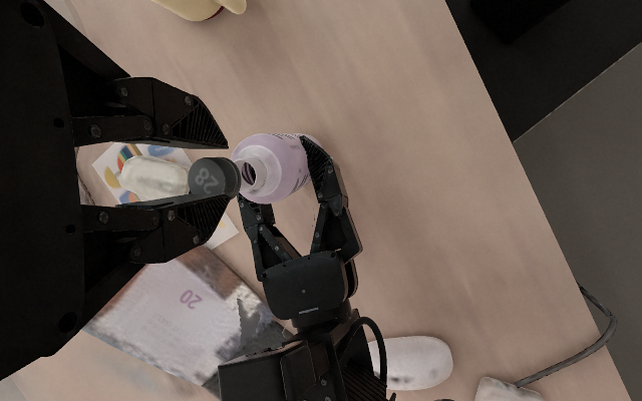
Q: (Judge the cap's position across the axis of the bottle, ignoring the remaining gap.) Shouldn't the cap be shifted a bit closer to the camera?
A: Yes

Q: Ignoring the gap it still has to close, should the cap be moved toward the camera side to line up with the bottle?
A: Yes

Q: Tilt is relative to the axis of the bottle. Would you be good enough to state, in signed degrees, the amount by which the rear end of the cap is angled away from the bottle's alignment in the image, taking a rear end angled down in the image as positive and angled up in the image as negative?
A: -7.0°
